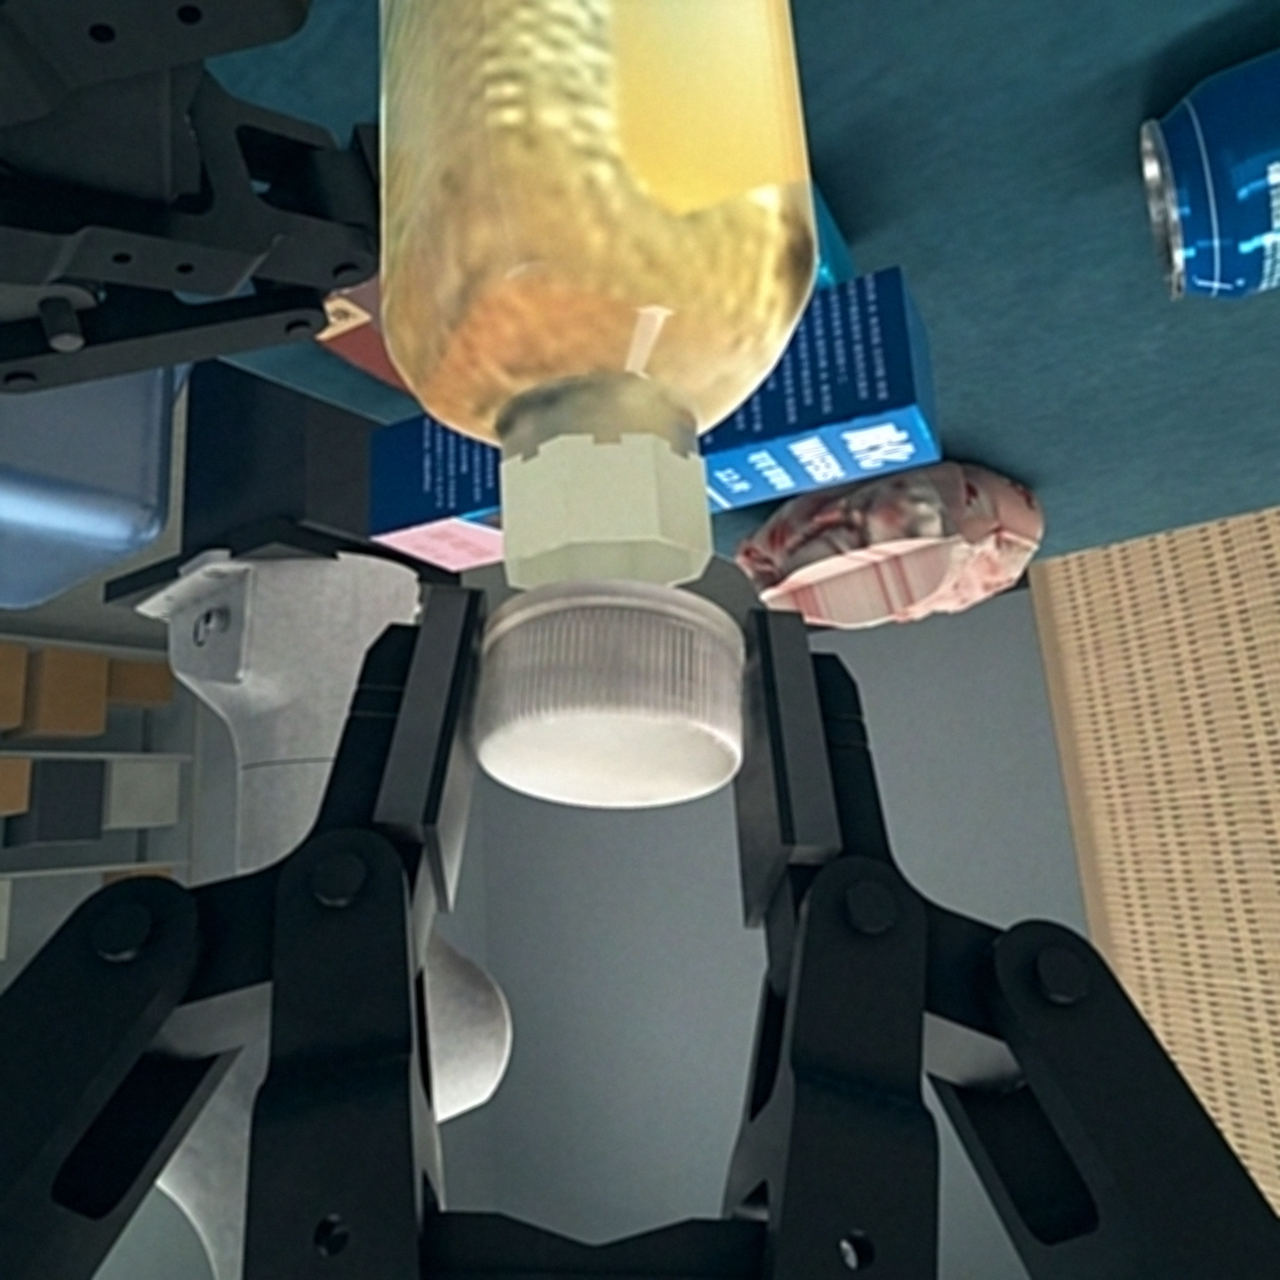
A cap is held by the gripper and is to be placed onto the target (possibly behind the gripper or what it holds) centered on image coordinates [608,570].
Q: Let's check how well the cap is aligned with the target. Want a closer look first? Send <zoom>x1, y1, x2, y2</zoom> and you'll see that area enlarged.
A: <zoom>390, 380, 810, 800</zoom>
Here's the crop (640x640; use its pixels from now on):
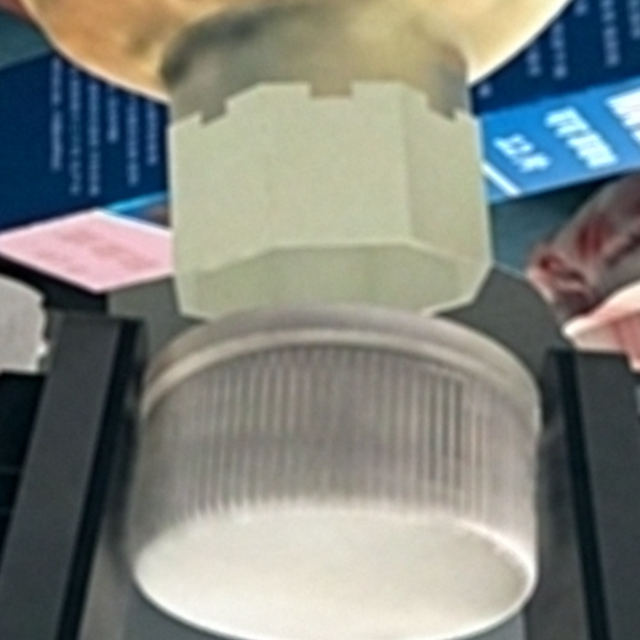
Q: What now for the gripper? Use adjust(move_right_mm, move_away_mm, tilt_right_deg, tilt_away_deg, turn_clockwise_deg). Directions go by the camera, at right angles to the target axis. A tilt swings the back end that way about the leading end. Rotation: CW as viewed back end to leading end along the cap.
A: adjust(0.0, 0.3, 6, 17, 0)
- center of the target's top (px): (333, 290)
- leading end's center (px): (340, 407)
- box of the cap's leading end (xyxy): [142, 298, 539, 492]
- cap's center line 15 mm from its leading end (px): (334, 557)
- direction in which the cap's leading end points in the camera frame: [0.02, -0.87, 0.49]
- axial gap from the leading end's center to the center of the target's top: 11.5 mm
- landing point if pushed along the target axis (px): (332, 289)
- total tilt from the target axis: 18 degrees
